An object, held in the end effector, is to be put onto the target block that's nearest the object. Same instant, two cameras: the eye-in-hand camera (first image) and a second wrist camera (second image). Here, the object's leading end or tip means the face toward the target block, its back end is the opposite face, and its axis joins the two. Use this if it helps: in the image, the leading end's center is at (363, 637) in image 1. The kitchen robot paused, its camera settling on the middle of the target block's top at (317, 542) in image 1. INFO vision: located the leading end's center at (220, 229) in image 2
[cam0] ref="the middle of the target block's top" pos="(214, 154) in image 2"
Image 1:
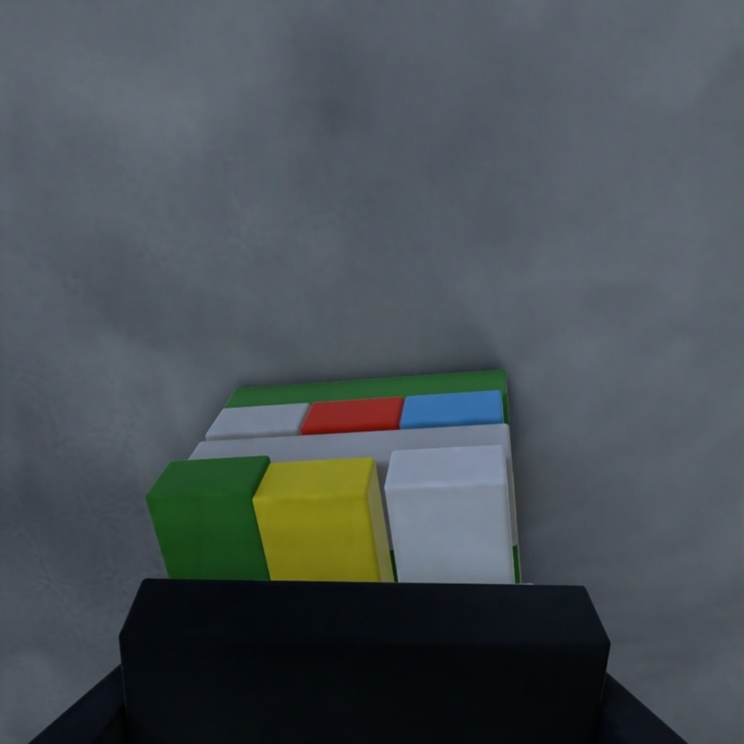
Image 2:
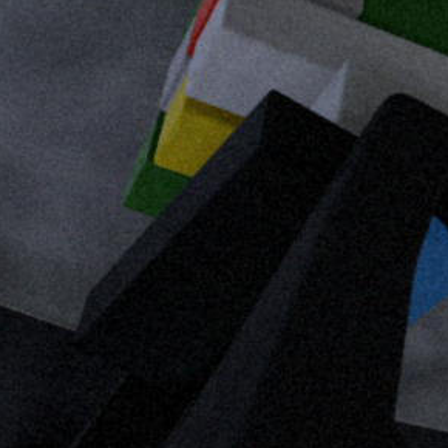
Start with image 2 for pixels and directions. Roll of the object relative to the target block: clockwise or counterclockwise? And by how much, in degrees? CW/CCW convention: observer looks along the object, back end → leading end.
10° clockwise
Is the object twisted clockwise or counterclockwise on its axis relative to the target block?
clockwise
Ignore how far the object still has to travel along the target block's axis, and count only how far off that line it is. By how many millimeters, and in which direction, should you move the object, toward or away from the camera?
9 mm away from the camera
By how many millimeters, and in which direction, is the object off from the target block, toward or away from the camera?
9 mm toward the camera
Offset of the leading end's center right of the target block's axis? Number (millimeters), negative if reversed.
3
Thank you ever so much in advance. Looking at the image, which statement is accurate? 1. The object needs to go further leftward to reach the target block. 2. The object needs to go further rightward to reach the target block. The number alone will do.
1
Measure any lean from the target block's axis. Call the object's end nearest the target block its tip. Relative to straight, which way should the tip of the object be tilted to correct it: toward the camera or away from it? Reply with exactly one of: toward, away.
toward
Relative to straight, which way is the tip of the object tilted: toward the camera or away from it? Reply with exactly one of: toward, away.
away
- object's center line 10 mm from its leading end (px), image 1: (364, 700)
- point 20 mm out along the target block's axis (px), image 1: (284, 644)
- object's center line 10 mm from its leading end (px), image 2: (208, 288)
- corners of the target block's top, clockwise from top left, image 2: (181, 106), (284, 143), (244, 197), (149, 165)
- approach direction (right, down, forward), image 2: [0.17, -0.81, 0.57]
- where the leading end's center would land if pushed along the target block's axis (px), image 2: (242, 124)
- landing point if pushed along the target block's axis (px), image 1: (381, 546)
